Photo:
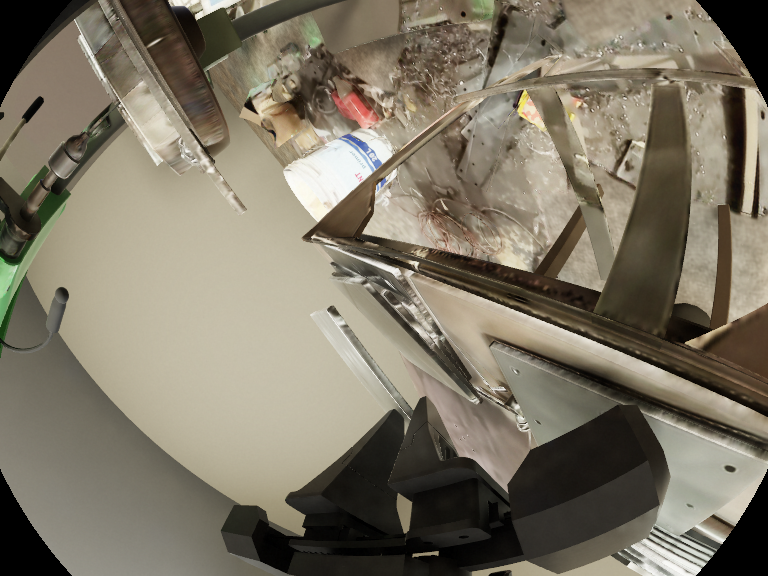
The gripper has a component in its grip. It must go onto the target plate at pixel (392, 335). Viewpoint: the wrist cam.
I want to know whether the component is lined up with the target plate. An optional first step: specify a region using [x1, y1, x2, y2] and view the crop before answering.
[180, 156, 600, 576]
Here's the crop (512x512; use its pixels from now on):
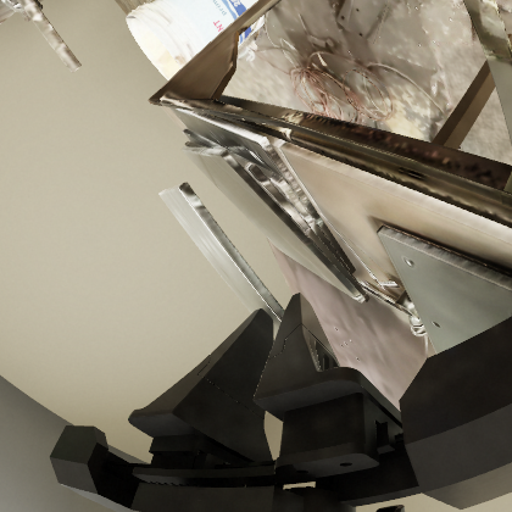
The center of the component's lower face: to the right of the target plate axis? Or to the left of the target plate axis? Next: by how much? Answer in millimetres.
right, 14.2 mm
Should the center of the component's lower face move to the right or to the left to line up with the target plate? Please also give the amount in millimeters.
left, 14.2 mm
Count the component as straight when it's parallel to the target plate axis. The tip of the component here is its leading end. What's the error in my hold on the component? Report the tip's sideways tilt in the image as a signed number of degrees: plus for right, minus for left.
7°
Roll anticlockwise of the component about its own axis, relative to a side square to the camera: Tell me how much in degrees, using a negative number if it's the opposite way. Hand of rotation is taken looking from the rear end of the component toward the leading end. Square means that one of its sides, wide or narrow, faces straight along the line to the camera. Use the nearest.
-19
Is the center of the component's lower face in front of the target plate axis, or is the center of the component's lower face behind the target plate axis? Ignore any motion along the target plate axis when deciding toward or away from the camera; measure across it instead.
in front
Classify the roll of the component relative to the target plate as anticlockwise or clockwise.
anticlockwise
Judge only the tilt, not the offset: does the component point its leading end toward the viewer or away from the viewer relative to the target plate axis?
away
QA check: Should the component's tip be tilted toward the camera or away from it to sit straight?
The tip should be tilted 8° toward the camera.
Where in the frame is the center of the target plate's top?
(259, 218)
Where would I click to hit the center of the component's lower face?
(236, 274)
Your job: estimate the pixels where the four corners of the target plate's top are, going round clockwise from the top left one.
(180, 149), (221, 153), (362, 304), (277, 250)
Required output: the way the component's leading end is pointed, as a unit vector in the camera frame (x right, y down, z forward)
[0.76, -0.57, 0.32]
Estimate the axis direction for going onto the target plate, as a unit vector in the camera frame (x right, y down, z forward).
[0.69, -0.69, 0.21]
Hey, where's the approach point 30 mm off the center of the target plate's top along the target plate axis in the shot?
(228, 250)
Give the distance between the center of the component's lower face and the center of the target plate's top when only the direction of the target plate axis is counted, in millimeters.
36.5 mm
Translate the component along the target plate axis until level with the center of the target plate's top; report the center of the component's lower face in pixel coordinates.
(279, 229)
